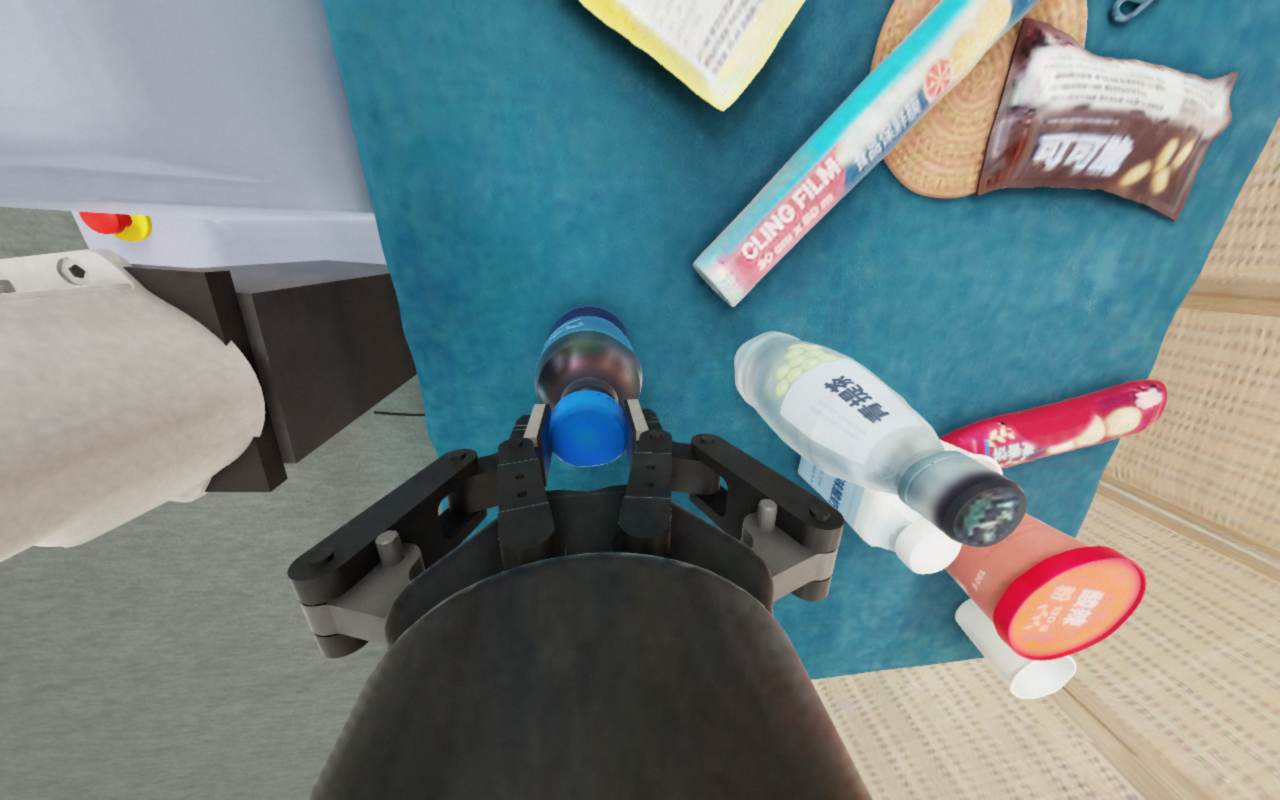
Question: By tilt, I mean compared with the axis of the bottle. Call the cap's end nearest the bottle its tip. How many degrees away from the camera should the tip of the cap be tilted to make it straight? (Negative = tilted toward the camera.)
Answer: 6.6°
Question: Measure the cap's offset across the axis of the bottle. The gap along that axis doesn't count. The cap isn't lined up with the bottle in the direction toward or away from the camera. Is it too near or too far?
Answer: Too far
